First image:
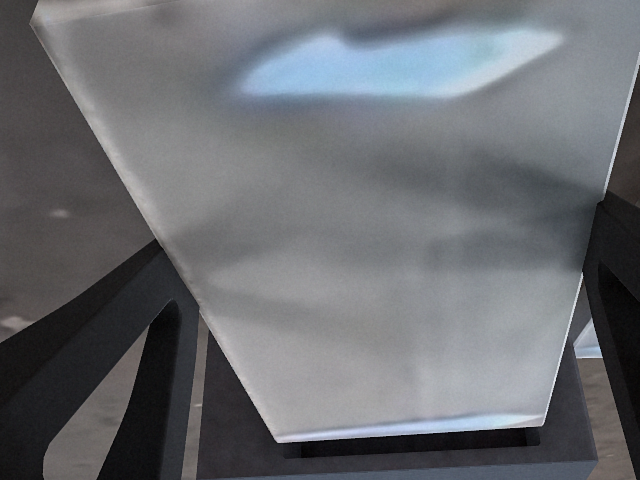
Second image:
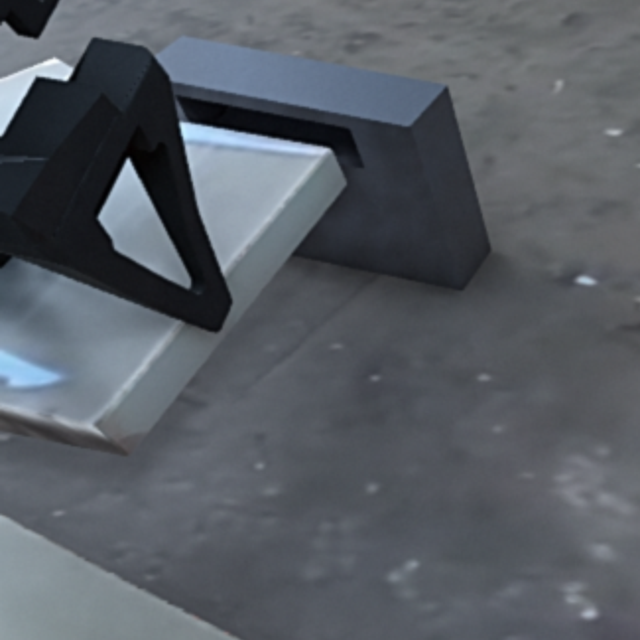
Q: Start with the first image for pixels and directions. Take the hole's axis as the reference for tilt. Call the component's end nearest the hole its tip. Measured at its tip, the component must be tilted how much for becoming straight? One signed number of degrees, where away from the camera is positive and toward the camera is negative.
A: +4°

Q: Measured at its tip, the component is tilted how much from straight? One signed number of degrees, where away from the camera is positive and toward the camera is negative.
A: -4°

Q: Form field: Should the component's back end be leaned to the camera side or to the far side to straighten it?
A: The back end should be leaned 4° to the camera side.
